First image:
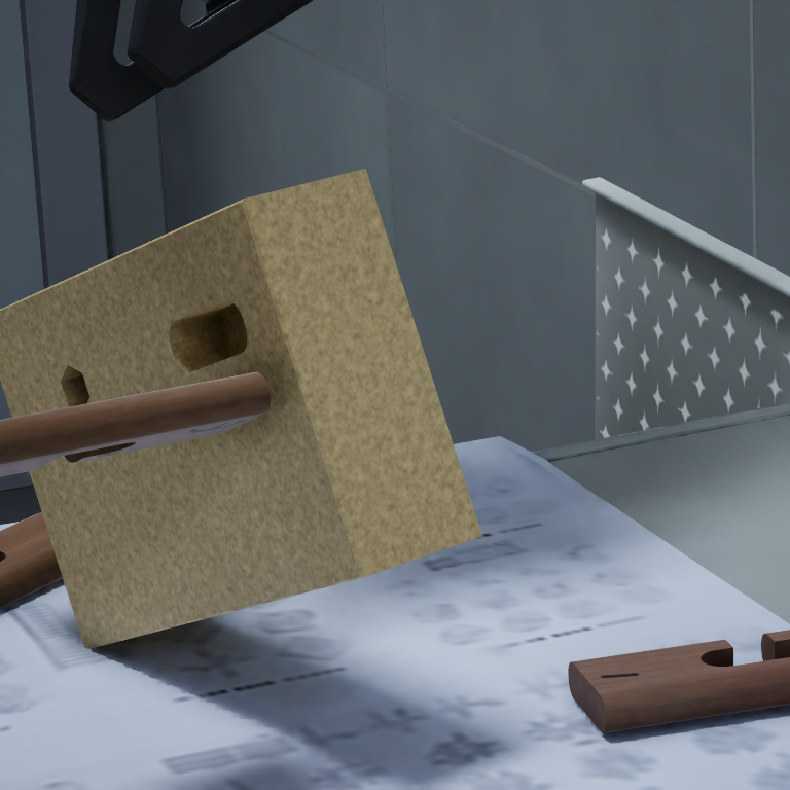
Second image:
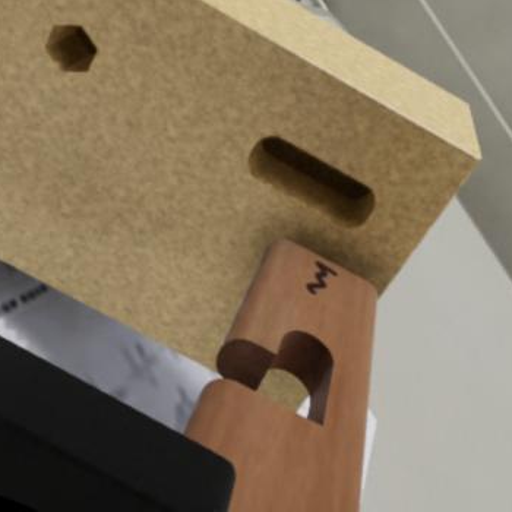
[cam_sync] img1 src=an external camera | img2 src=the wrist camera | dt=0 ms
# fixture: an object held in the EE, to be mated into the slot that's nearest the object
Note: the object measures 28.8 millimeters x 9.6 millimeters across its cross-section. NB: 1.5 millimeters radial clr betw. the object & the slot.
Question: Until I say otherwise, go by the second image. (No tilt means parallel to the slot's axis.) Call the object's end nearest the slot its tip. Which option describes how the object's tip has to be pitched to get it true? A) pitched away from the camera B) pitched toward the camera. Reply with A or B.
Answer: B
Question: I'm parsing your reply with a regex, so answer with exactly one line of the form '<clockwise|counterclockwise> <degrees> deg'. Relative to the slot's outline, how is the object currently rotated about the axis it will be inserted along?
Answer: counterclockwise 3 deg
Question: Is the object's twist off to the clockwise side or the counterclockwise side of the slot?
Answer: counterclockwise
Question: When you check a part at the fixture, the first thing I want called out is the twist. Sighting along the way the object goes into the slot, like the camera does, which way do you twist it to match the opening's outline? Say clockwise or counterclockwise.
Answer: clockwise
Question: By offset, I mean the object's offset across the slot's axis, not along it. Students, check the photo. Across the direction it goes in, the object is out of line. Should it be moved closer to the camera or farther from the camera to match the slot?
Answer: Closer
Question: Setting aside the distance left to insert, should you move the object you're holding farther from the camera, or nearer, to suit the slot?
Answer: Nearer
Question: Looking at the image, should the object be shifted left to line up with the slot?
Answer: Yes
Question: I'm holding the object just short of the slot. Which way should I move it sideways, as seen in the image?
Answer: Left.
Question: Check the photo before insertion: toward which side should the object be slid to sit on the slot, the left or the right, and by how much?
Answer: The left, 7.6 mm
